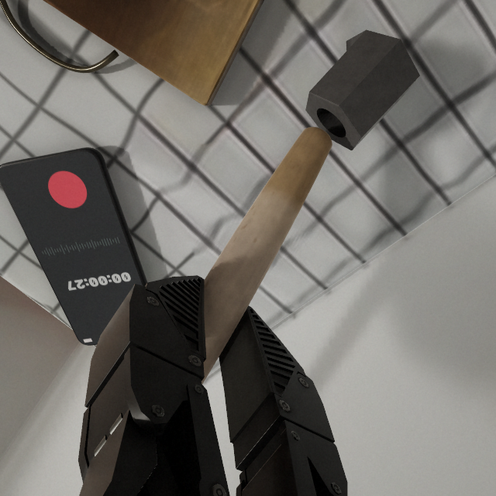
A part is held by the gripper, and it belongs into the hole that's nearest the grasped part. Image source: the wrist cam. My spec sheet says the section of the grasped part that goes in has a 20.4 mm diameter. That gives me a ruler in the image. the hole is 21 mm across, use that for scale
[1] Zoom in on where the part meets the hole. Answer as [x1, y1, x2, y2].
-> [200, 40, 370, 210]
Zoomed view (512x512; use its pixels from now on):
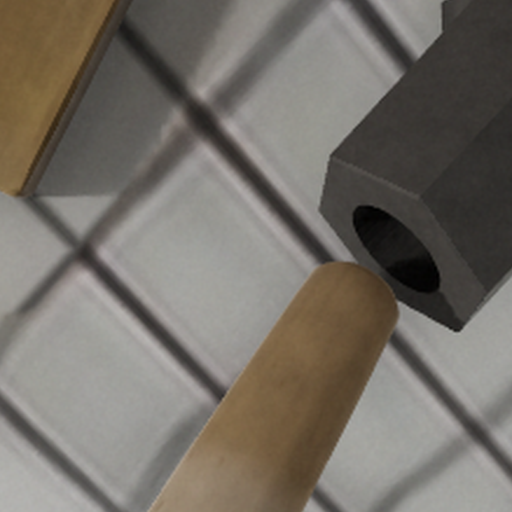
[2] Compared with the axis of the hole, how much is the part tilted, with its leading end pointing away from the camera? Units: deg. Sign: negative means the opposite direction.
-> 12
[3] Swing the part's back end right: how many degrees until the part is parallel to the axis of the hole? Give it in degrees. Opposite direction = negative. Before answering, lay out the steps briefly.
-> Leading end at [361, 285]
30 mm back along its center line: [281, 420]
If it were straight, that would be at [248, 406]
The difference has a component of 32.6 px right
At about 5.53 px/mm, that's 32.6 / 5.53 = 5.9 mm
Its back end leans asin(5.9 / 30) = 11° that way, so its leading end points left
=> -11
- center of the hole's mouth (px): [395, 250]
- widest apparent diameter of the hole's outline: 116 px
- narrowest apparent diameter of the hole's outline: 46 px
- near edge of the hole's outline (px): [412, 232]
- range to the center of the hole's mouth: 19.9 cm
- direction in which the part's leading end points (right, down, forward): [0.51, -0.85, 0.15]
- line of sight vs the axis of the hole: 69 degrees
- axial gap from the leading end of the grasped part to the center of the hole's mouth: 8.8 mm
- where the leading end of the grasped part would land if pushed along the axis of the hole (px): [394, 249]
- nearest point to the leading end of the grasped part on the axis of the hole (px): [362, 286]
